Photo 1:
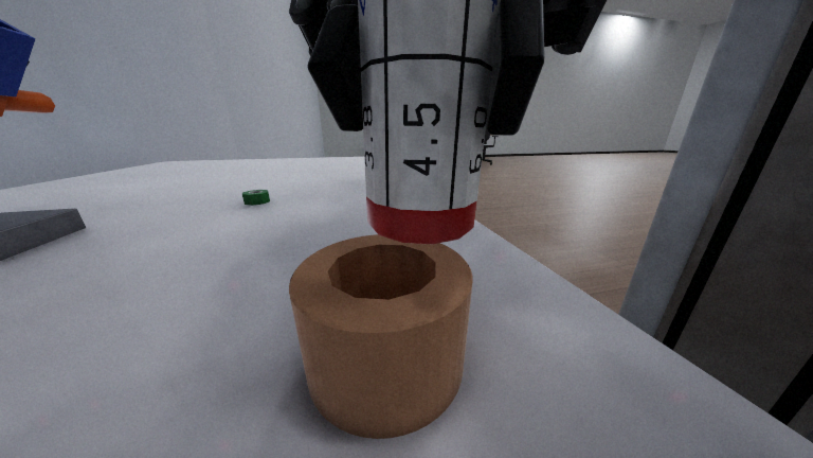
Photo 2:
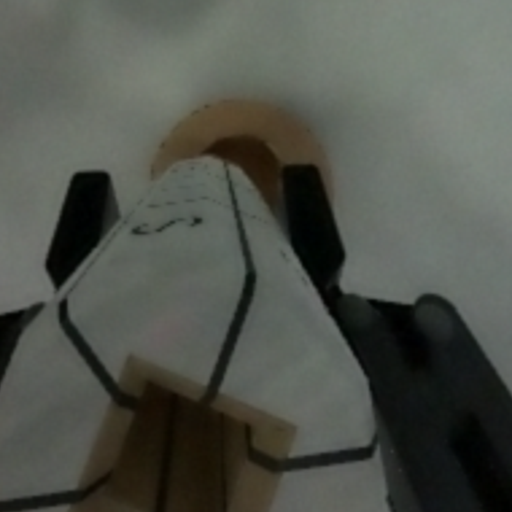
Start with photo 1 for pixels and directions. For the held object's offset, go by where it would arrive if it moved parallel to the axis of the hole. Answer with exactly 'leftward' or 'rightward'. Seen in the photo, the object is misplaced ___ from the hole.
rightward
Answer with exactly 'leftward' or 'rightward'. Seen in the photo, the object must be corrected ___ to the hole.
leftward
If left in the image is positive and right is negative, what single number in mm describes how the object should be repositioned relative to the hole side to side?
+11.5 mm
